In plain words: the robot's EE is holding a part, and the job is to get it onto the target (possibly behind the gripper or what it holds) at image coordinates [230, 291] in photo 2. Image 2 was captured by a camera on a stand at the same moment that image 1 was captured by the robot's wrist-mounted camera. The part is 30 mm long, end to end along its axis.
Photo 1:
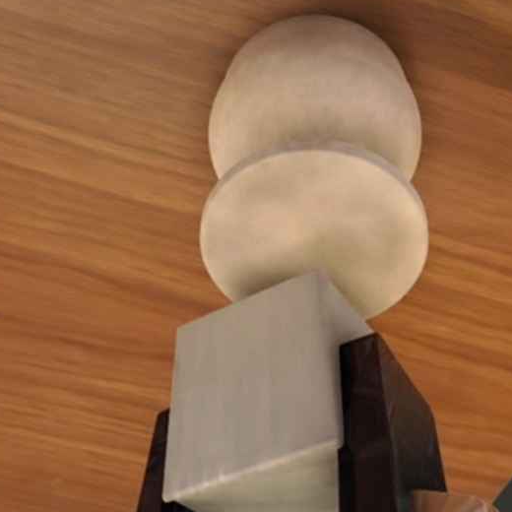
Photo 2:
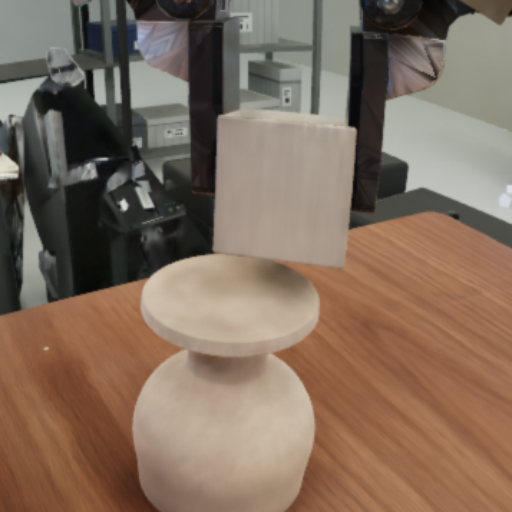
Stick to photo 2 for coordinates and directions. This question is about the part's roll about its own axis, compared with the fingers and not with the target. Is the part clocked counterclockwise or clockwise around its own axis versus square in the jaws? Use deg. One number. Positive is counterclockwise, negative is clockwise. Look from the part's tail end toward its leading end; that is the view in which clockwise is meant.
0

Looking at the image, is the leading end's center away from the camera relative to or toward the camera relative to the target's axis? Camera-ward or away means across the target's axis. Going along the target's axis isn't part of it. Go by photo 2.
away

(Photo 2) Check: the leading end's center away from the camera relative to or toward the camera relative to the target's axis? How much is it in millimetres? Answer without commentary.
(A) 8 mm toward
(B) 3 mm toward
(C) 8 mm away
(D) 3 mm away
C

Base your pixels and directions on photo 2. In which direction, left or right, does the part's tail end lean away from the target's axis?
right

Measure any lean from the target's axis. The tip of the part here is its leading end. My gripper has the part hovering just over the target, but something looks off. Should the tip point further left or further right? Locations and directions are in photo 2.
Further right.

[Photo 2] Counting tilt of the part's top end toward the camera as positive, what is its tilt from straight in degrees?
-9°

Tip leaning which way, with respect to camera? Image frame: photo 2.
Toward the camera.

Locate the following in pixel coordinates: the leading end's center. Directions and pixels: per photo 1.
(287, 339)

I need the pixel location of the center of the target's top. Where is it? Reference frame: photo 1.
(313, 248)

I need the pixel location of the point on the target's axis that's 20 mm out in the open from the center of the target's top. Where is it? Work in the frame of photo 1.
(312, 331)

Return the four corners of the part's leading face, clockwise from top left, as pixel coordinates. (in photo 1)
(174, 324), (318, 264), (394, 353), (262, 400)

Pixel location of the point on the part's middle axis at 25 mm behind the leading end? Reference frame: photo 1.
(293, 480)

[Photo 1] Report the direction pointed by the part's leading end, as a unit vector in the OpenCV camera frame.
[-0.04, -0.63, 0.78]

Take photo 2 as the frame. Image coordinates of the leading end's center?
(283, 244)

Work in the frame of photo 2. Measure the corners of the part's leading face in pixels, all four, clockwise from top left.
(234, 223), (344, 236), (343, 271), (211, 253)

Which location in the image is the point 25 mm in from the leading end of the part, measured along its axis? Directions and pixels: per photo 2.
(292, 136)

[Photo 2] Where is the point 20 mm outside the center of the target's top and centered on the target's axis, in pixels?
(233, 209)

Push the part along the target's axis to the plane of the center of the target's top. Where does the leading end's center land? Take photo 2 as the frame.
(281, 278)

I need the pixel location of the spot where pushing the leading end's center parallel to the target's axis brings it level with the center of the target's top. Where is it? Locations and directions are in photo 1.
(289, 304)

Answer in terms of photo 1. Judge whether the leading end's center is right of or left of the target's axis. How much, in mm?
left, 4 mm

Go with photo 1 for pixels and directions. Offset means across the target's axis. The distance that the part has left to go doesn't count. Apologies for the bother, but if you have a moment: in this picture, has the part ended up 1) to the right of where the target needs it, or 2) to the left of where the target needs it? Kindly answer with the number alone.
2

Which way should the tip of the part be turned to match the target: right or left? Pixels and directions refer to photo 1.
Right
